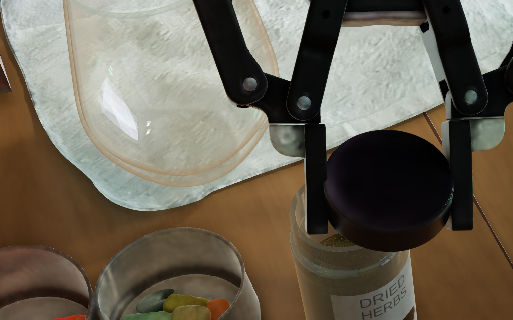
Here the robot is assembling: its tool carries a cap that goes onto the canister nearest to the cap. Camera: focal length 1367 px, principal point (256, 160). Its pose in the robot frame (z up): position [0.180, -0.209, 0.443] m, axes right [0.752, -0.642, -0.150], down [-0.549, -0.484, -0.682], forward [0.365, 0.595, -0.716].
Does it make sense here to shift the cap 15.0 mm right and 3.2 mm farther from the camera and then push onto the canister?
Not yet. That move goes the wrong way. Tilt the cap's top 7° left and 5° farther from the camera, pivoting on its lower end. Shift the cap 15.0 mm left and 3.2 mm farther from the camera. Then push it straight on.

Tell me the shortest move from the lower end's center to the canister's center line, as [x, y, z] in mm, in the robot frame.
[-9.9, 11.7, 0.0]

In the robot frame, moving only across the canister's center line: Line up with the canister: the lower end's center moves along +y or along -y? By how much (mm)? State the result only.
11.7 mm +y

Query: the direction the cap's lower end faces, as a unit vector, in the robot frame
[-0.05, 0.14, -0.99]

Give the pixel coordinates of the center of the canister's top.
(344, 209)

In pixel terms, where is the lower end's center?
(386, 200)

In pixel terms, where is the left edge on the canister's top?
(288, 216)

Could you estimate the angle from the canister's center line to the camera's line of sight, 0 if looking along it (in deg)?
42

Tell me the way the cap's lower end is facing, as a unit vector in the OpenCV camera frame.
[0.02, 0.63, 0.77]

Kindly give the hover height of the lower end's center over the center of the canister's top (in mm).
5.3

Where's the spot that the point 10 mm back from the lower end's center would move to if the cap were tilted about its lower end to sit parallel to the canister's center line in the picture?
(384, 180)

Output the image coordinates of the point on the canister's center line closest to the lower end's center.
(342, 199)

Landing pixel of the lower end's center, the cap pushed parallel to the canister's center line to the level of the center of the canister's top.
(388, 210)
